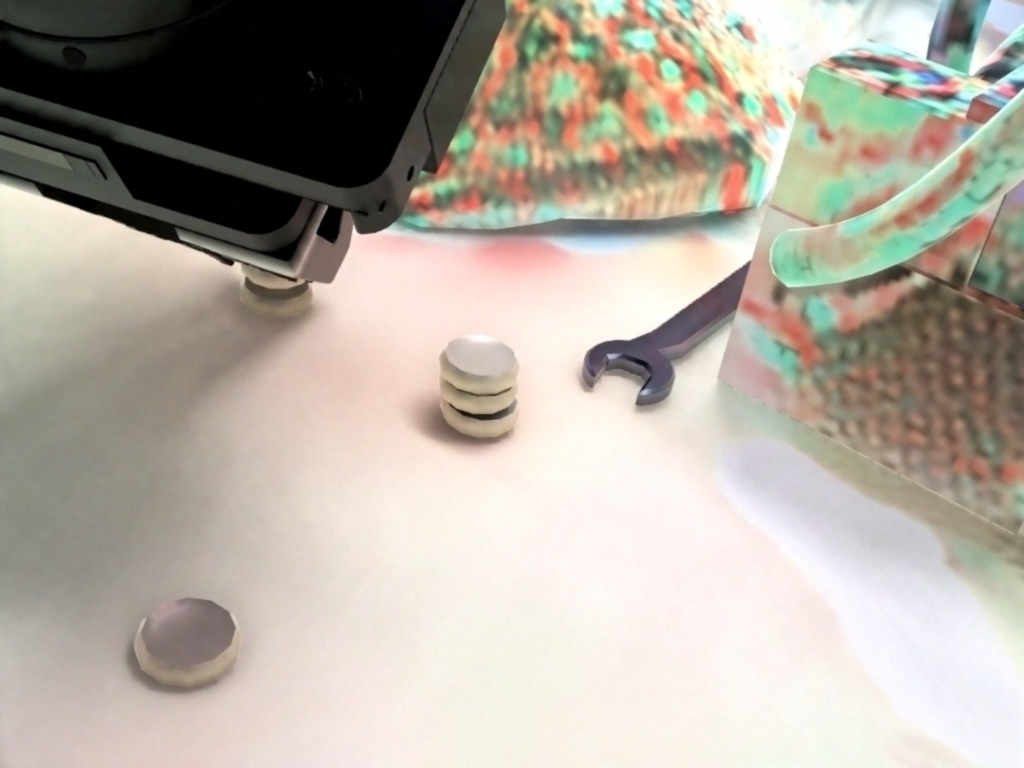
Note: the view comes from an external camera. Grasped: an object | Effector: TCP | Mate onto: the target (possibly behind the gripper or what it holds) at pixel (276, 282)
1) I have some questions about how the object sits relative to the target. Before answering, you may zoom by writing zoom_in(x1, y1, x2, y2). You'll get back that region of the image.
zoom_in(190, 200, 330, 340)
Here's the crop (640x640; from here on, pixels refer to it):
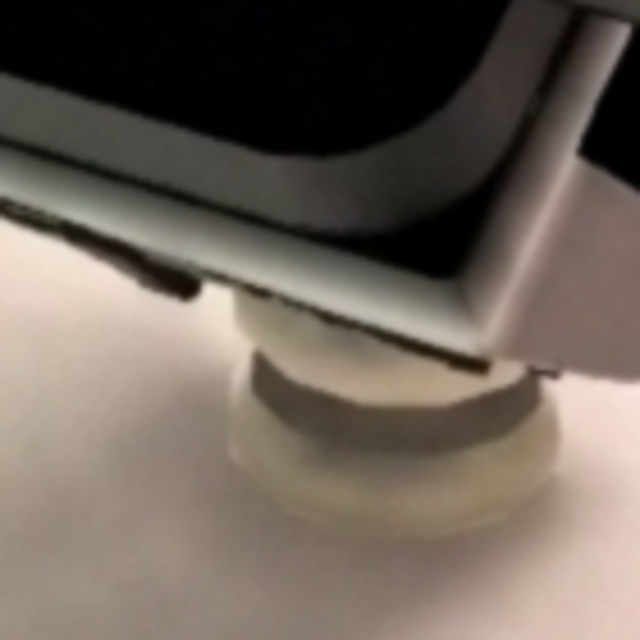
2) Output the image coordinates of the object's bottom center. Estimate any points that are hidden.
(401, 319)
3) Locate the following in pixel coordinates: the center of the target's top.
(397, 379)
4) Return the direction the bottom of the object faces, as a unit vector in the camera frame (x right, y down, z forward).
[-0.12, 0.77, 0.63]
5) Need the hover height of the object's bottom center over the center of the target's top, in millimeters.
3 mm
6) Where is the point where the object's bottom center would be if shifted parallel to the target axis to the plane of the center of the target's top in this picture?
(398, 376)
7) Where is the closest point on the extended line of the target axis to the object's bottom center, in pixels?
(399, 321)
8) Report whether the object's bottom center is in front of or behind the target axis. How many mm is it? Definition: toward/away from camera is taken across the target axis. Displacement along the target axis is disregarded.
0 mm
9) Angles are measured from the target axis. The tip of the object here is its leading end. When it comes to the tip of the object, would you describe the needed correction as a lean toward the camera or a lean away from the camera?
Toward
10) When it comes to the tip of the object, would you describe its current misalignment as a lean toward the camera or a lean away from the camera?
Away
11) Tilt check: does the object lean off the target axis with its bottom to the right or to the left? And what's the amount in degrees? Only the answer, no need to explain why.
right, 2°
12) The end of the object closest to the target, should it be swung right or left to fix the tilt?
It should be swung left.
